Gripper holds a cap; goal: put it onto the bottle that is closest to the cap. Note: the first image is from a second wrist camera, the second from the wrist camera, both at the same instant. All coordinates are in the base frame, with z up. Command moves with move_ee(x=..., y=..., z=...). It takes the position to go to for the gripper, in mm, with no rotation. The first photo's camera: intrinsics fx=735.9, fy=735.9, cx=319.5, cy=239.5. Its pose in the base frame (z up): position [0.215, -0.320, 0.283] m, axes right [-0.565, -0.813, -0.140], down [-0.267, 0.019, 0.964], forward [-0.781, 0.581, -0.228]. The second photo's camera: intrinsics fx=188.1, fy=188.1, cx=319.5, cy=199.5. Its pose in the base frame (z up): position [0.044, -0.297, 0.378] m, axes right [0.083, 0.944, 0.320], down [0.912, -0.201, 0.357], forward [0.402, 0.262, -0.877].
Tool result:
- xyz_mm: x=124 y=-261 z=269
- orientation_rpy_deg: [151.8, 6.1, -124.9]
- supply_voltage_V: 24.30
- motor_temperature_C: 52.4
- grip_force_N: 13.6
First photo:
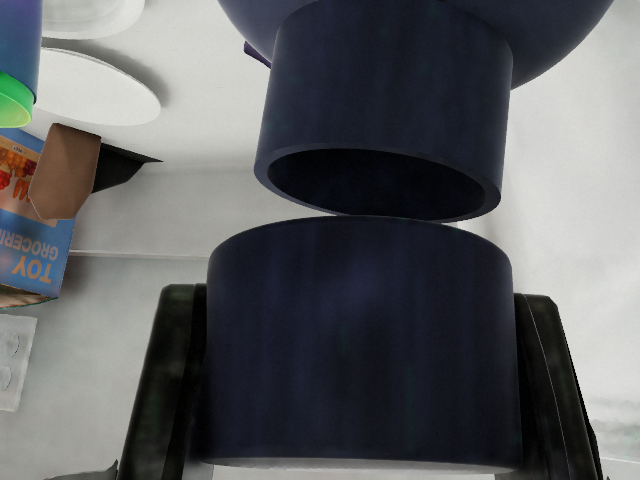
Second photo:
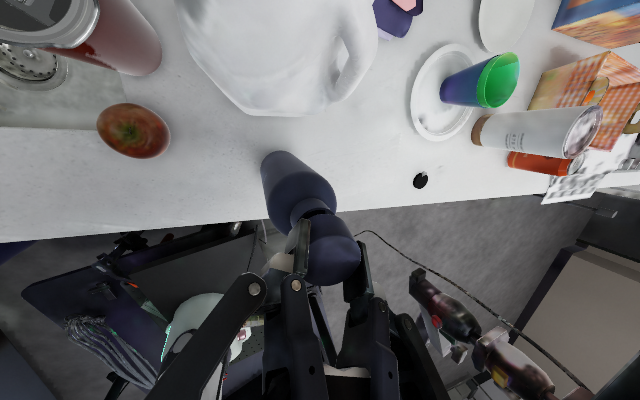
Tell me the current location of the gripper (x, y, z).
x=124 y=-261 z=269
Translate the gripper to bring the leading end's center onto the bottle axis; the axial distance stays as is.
move_ee(x=122, y=-261, z=269)
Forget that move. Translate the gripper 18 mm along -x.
move_ee(x=106, y=-261, z=269)
